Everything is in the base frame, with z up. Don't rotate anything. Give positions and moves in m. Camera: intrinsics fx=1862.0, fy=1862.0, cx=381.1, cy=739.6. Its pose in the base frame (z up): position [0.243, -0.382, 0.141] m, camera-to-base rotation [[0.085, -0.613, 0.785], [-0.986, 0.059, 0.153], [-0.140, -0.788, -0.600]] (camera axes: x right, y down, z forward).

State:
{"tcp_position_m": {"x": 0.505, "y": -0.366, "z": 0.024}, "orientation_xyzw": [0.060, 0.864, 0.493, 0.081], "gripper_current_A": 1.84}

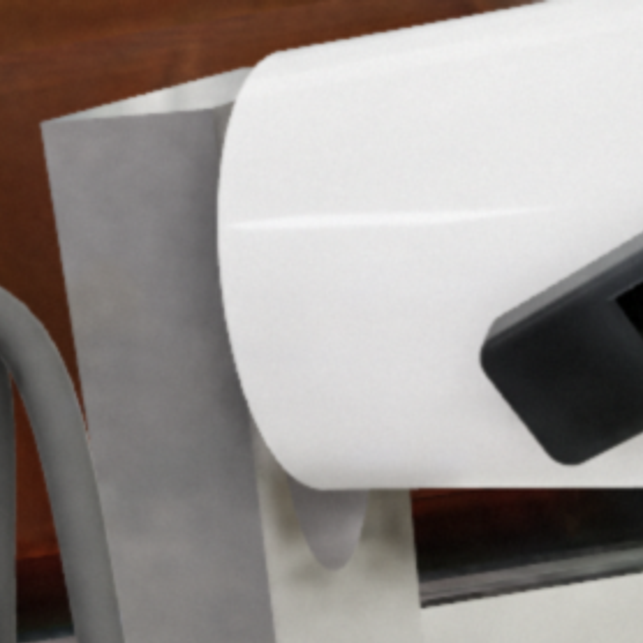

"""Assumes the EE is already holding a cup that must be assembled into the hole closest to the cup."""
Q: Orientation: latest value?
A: [0.060, 0.864, 0.493, 0.081]
